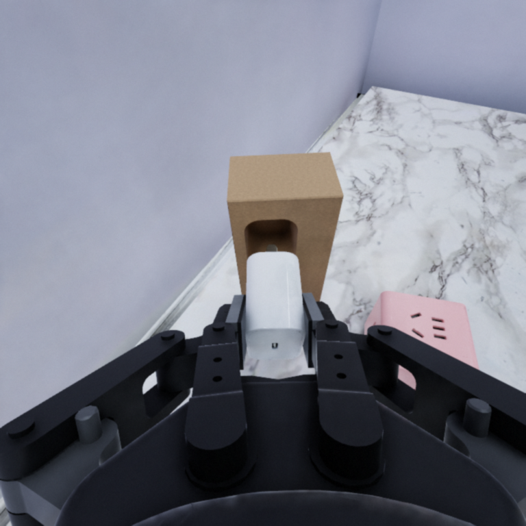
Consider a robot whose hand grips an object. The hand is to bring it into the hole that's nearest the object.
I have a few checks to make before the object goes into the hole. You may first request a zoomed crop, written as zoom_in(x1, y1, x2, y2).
zoom_in(170, 190, 380, 400)
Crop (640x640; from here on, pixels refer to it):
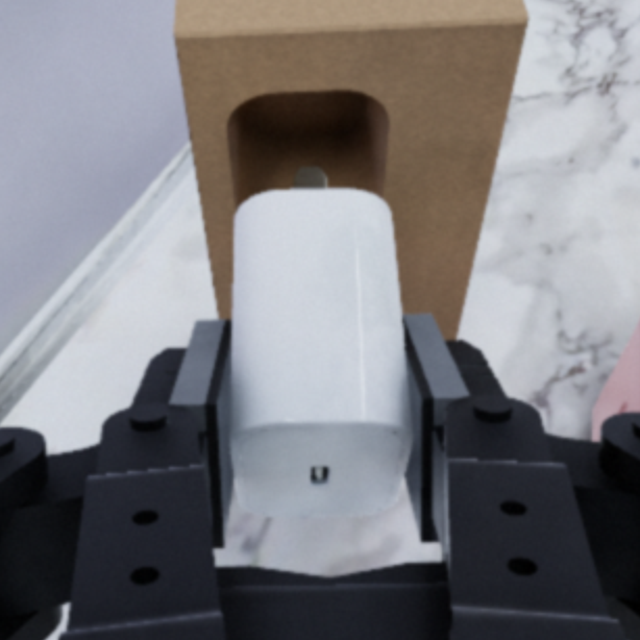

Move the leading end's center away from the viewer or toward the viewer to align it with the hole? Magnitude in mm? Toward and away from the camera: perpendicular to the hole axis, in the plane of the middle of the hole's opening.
3.1 mm away

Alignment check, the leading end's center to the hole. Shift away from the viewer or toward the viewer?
Away

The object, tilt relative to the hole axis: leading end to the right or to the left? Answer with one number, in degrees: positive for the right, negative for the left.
1

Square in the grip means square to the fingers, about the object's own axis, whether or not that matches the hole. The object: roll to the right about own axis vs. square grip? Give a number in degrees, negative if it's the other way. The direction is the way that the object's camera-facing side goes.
1

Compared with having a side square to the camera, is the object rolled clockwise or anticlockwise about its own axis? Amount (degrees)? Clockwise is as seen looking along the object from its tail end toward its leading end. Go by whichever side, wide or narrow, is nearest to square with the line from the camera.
2° clockwise

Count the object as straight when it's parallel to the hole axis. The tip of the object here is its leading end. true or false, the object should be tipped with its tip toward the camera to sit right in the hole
false
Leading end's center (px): [309, 188]
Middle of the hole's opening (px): [308, 175]
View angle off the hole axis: 48°
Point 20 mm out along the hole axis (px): [313, 254]
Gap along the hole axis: 6.2 mm
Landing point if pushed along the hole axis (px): [307, 165]
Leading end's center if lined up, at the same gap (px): [310, 199]
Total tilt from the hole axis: 4°
